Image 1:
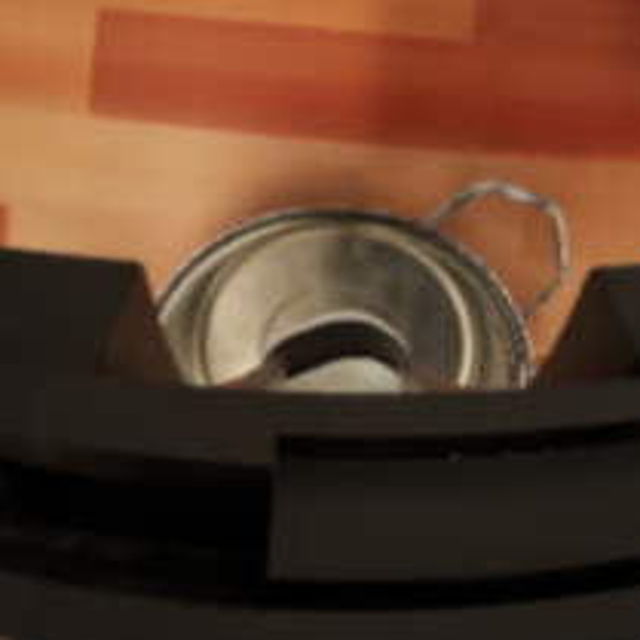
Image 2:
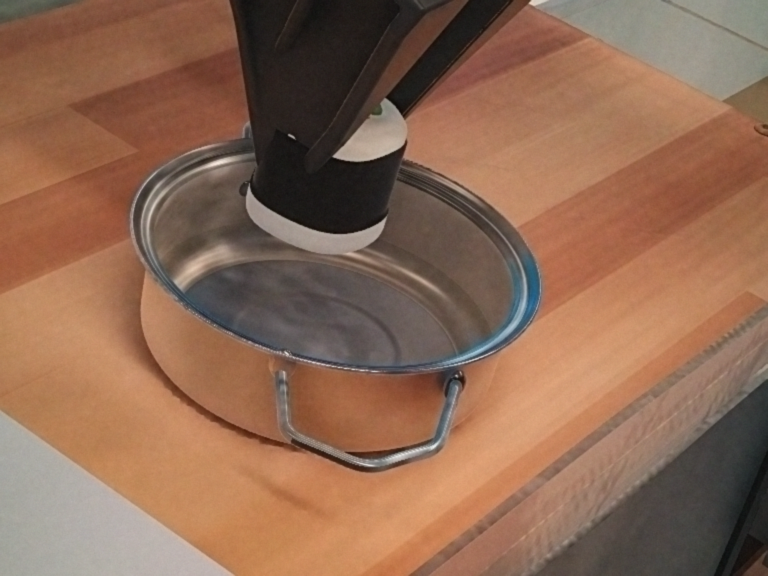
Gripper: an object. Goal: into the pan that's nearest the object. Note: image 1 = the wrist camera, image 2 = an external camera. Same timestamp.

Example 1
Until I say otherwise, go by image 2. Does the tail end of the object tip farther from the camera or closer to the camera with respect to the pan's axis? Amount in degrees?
0°
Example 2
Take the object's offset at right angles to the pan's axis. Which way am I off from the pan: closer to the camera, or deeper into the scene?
Deeper into the scene.
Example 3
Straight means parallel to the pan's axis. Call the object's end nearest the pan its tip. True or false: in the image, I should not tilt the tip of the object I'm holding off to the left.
True
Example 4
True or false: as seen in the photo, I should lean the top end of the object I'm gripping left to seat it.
True
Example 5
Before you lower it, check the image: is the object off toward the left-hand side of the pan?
Yes
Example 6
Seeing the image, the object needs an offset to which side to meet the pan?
The right
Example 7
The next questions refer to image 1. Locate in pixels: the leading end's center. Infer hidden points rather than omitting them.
(337, 373)
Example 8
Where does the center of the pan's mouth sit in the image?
(334, 400)
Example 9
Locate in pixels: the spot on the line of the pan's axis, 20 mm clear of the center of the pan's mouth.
(333, 439)
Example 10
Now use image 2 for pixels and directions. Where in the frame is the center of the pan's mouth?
(339, 243)
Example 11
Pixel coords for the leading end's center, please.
(313, 215)
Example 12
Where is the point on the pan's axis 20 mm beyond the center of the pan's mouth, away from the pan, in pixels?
(355, 171)
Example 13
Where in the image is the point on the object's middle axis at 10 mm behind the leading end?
(323, 180)
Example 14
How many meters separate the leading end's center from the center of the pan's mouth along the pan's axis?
0.0030 m
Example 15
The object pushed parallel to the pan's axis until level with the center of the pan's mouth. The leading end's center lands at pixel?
(311, 226)
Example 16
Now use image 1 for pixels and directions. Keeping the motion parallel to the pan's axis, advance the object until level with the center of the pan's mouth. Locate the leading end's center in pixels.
(337, 368)
